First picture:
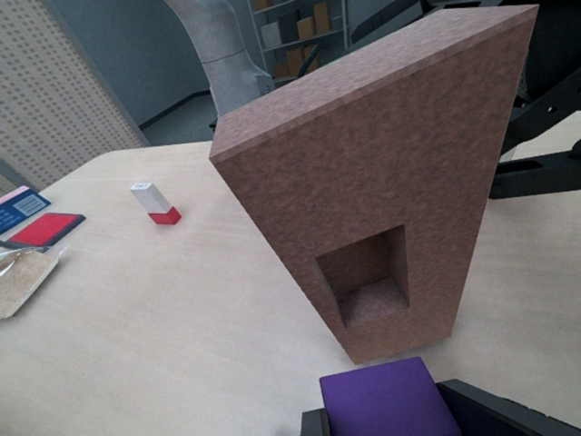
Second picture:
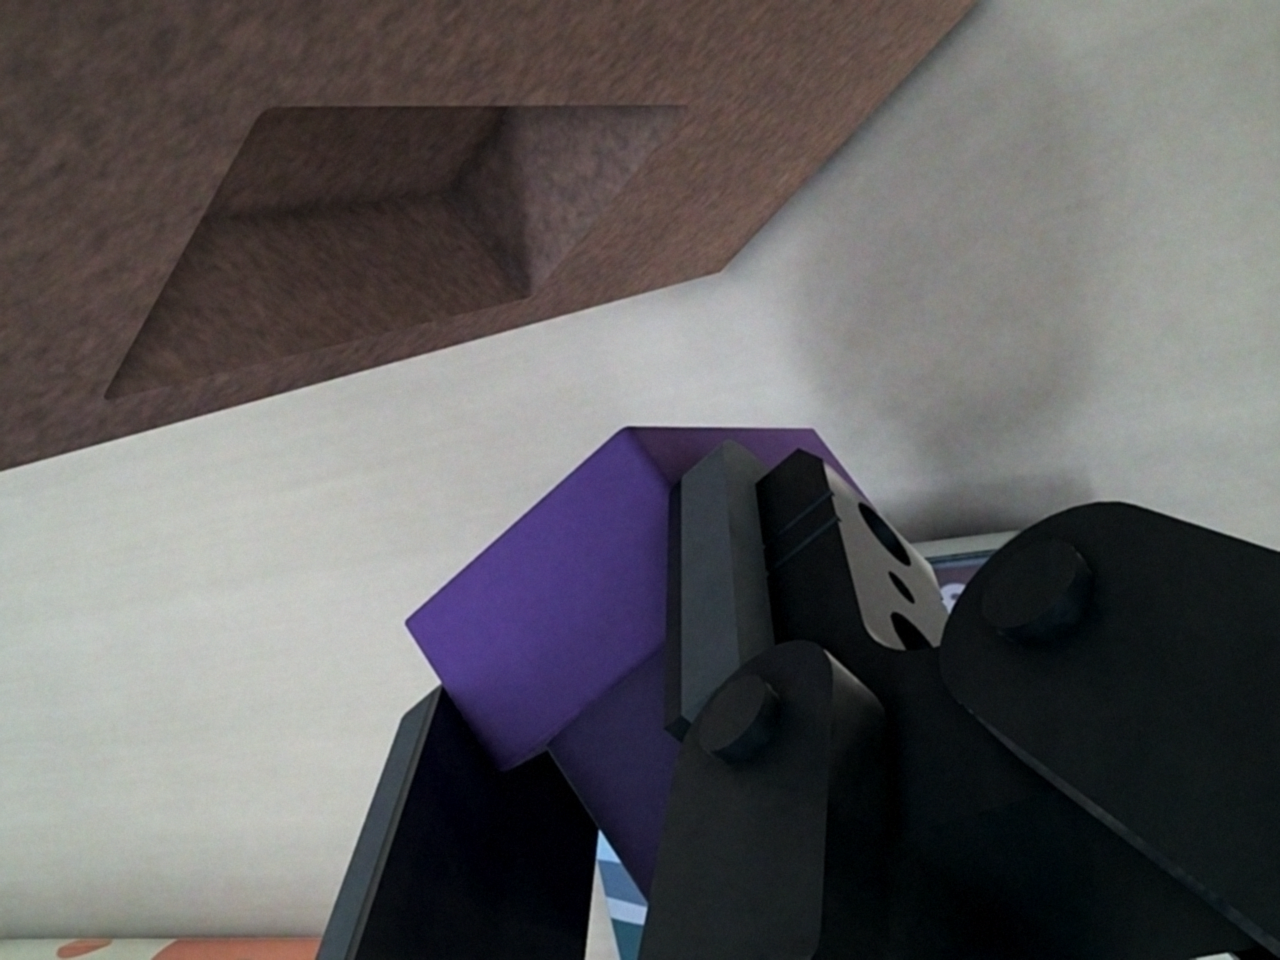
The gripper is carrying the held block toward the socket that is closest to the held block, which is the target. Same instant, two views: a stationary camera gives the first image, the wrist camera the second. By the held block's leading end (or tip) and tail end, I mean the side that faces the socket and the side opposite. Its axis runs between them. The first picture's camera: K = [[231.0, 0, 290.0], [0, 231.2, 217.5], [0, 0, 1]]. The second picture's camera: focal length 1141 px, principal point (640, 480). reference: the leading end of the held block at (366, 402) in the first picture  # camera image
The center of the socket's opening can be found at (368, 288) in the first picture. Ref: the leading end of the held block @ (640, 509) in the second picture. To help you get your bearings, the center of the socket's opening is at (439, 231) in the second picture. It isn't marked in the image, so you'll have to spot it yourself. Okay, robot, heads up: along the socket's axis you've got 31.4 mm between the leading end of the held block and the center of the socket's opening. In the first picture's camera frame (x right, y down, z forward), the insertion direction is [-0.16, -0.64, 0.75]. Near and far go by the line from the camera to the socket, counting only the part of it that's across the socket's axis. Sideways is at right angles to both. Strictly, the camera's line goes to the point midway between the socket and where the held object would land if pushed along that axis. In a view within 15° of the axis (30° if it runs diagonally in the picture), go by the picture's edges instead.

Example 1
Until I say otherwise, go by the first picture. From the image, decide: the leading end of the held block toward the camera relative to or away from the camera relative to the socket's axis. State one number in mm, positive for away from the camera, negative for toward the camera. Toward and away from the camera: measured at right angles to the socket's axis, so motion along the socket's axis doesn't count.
22.0
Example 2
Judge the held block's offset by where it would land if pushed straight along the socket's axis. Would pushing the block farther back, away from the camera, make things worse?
Yes
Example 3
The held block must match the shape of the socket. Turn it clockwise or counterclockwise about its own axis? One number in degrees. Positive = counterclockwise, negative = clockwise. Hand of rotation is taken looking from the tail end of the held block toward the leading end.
13
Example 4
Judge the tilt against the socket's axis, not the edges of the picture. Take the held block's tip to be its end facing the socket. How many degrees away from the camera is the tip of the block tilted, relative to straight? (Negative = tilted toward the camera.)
7°
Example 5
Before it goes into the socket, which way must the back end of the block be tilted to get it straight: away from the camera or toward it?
The back end must be tilted 7° away from the camera.
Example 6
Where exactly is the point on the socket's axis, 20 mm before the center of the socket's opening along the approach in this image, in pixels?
(391, 338)
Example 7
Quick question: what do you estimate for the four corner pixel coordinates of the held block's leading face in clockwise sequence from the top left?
(318, 377), (420, 355), (398, 419), (330, 434)
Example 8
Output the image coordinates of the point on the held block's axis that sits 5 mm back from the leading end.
(371, 419)
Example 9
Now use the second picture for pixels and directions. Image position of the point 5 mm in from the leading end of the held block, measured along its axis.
(664, 542)
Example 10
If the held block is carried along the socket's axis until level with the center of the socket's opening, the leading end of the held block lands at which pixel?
(482, 312)
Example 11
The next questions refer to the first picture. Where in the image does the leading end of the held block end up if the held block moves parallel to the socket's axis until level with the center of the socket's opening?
(340, 321)
